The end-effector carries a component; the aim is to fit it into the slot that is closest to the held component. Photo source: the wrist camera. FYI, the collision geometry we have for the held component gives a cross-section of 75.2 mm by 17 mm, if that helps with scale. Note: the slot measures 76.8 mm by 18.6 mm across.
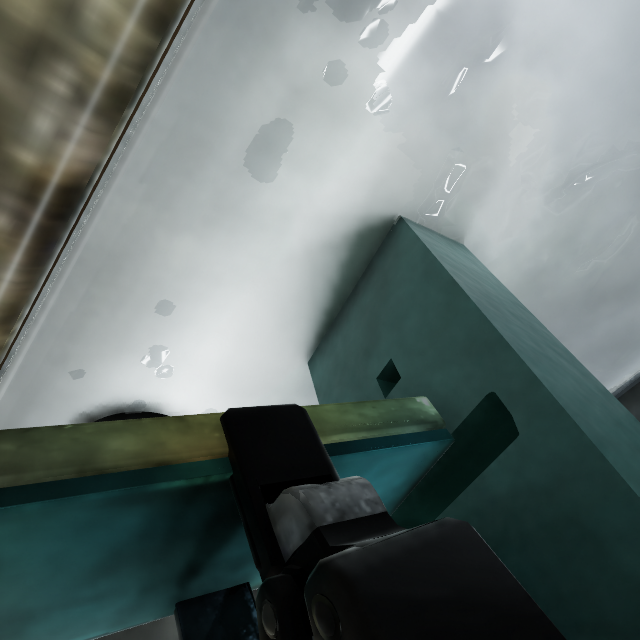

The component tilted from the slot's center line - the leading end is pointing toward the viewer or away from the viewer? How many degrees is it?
Away, 3 deg
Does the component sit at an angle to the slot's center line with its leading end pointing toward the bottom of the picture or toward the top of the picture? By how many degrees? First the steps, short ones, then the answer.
Leading end at [388, 484]
50 mm back along its center line: [257, 511]
If it were straight, that would be at [256, 465]
The difference has a component of 45.6 px toward the bottom of the picture
At about 3.62 px/mm, that's 45.6 / 3.62 = 12.6 mm
Its back end leans asin(12.6 / 50) = 15° that way, so its leading end points toward the top of the picture
So: Up, 15 deg
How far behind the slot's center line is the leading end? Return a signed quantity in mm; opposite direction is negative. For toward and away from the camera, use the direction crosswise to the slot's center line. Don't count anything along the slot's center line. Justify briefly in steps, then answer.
Leading end at [388, 484], slot at [437, 482]
Gap along the axis ≈ 16.3 mm
Pushed straight in, it lands at [424, 489]
Its miss has a component of 12.3 px away from the viewer
Scale that way ≈ 1.95 px/mm
Offset = 12.3 / 1.95 = 6.3 mm
So: 6.3
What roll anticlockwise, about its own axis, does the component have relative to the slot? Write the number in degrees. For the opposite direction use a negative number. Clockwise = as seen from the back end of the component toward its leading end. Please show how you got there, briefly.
Across its leading end, its midline runs from [377, 463] to [400, 505]
Matched to the slot, that would run from [377, 464] to [401, 505]
So it's rolled about 2° clockwise
So: -2
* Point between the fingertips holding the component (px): [219, 475]
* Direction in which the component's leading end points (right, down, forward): [0.84, 0.03, 0.54]
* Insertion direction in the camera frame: [0.86, 0.27, 0.43]
